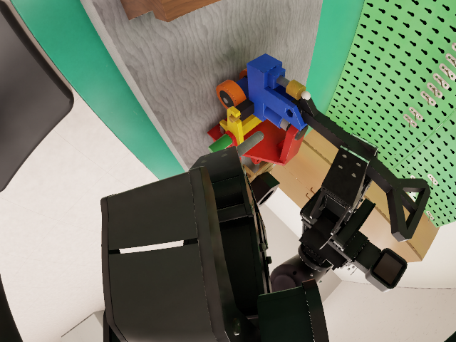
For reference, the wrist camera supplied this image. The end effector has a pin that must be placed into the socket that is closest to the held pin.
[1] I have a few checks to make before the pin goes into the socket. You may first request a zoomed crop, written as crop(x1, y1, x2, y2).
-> crop(210, 50, 310, 150)
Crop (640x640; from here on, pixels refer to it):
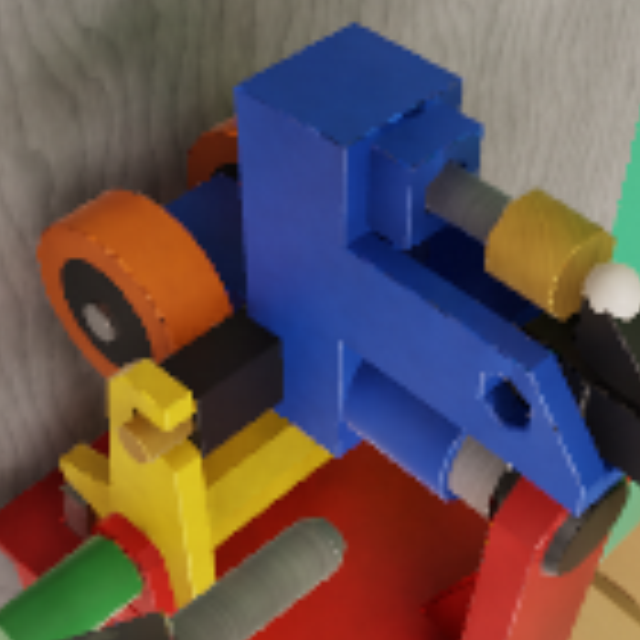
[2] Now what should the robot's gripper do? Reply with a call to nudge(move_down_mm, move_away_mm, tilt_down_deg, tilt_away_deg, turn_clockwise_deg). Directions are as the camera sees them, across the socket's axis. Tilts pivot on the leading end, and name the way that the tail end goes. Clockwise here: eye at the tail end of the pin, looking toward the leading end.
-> nudge(0.3, 3.6, 0, 5, 0)
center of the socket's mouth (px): (504, 402)
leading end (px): (328, 536)
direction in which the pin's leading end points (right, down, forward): [0.75, -0.60, 0.28]
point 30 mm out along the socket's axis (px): (358, 515)
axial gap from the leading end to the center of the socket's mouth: 37 mm
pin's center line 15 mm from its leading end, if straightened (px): (242, 603)
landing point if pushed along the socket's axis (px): (514, 392)
